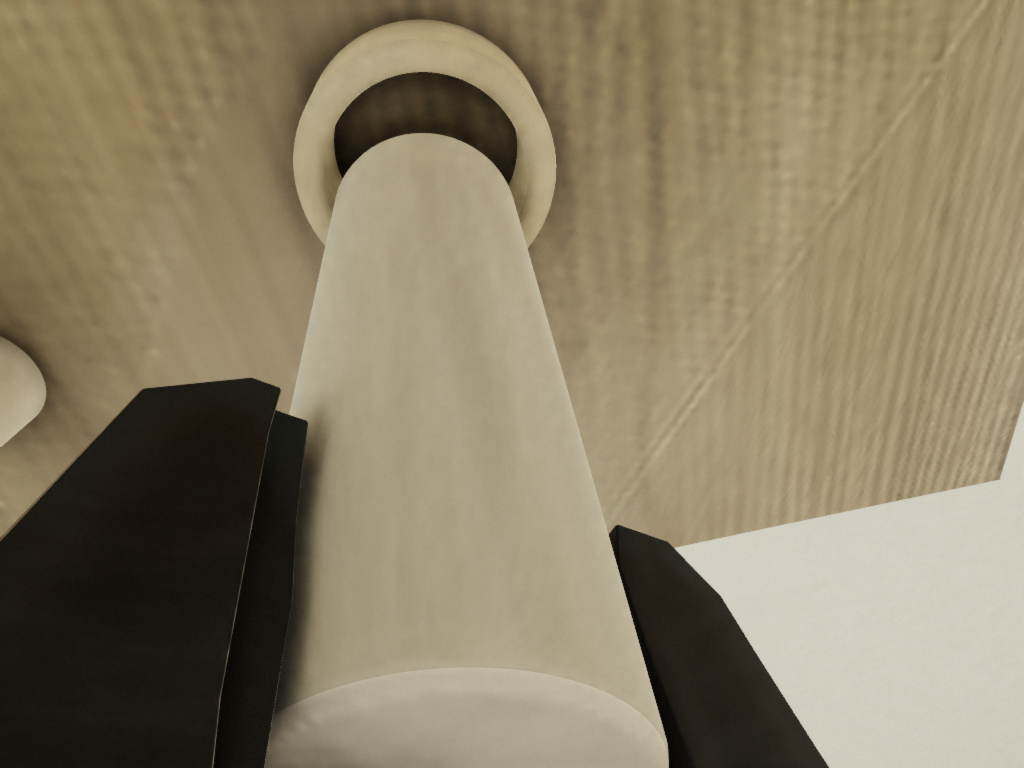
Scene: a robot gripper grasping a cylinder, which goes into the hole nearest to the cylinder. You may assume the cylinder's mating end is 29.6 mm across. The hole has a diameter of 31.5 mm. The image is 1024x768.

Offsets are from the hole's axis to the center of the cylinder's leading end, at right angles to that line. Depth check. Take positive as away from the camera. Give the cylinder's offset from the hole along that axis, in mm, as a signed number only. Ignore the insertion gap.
+7

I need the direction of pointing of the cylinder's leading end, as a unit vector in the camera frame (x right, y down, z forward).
[-0.09, -0.59, 0.81]

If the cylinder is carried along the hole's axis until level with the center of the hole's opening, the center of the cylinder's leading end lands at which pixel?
[426, 222]

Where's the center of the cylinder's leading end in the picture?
[426, 223]

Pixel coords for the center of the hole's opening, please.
[427, 180]

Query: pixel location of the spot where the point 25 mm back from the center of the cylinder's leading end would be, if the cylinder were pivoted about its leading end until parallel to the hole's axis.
[427, 296]

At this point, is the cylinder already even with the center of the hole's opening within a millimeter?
yes

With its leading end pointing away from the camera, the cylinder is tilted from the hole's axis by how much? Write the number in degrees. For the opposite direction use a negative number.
-1

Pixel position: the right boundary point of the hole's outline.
[530, 182]
